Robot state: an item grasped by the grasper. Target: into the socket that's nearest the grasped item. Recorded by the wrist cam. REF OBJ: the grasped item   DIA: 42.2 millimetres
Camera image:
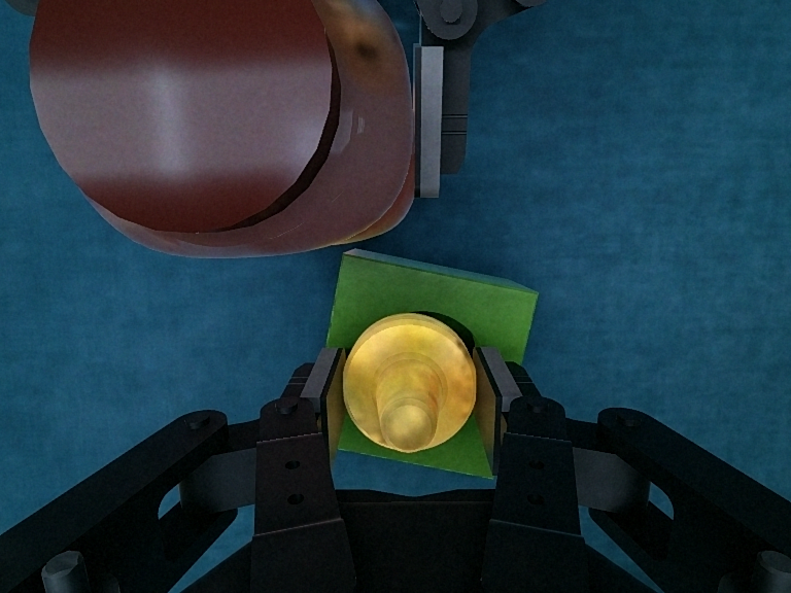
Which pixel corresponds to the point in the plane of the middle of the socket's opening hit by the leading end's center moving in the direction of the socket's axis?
(409, 373)

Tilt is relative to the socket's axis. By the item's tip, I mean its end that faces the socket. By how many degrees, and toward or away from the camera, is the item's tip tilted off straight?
3.0 degrees, away from the camera.

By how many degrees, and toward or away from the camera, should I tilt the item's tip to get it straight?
3.0 degrees, toward the camera.

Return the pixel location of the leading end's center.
(409, 374)

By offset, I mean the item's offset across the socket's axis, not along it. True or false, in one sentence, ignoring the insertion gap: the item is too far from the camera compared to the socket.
False, it is not too far from the camera.

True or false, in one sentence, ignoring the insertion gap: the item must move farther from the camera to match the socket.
True, it must move farther from the camera.

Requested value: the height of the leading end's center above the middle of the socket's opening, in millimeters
1 mm

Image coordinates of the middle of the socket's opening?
(422, 375)

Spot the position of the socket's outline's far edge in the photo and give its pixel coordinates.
(429, 437)

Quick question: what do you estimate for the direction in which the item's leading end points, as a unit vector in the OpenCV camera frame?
[0.03, -0.08, 1.00]

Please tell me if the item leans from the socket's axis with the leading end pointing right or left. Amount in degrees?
Right, 0.8 deg

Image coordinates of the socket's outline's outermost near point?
(415, 311)

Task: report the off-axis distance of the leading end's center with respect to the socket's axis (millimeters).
5 mm
